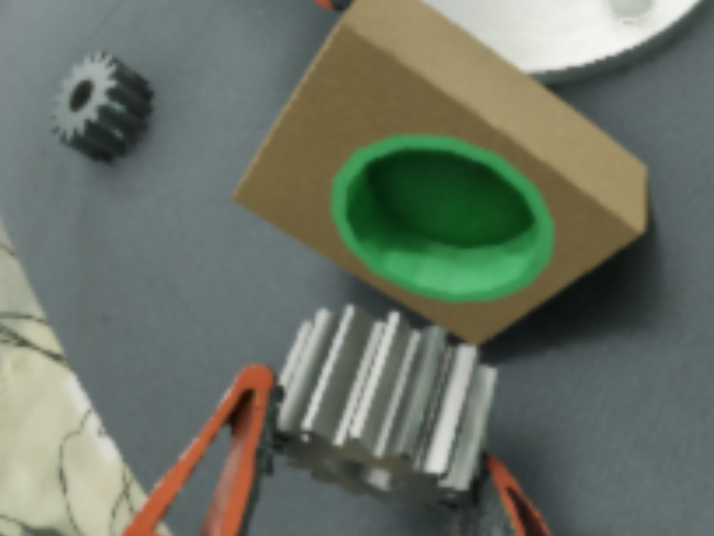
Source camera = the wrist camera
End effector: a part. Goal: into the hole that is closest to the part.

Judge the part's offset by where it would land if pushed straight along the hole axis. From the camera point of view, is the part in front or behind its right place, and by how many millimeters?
Behind, 11 mm
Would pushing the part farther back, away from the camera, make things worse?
Yes
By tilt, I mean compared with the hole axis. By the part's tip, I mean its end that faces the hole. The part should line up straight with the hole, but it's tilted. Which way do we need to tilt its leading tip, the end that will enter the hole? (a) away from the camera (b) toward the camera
a
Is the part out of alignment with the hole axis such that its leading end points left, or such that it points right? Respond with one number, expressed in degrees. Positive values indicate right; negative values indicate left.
0
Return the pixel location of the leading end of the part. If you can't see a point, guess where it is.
(399, 361)
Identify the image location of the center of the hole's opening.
(439, 227)
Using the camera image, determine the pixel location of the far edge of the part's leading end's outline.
(388, 396)
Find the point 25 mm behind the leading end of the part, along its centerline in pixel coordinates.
(363, 473)
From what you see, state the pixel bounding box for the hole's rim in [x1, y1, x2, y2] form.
[344, 148, 537, 292]
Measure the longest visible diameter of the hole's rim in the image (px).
197 px
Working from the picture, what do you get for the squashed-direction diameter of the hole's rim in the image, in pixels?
137 px
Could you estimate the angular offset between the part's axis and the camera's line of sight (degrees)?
66°
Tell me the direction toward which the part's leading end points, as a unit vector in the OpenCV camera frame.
[0.25, -0.78, 0.58]
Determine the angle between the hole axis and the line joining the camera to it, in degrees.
46°
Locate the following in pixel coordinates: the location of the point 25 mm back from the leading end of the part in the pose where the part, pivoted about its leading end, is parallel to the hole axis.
(365, 468)
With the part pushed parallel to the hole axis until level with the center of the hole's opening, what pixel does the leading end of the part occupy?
(432, 259)
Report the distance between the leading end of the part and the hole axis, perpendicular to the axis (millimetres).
11 mm
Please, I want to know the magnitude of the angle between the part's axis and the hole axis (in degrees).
8°
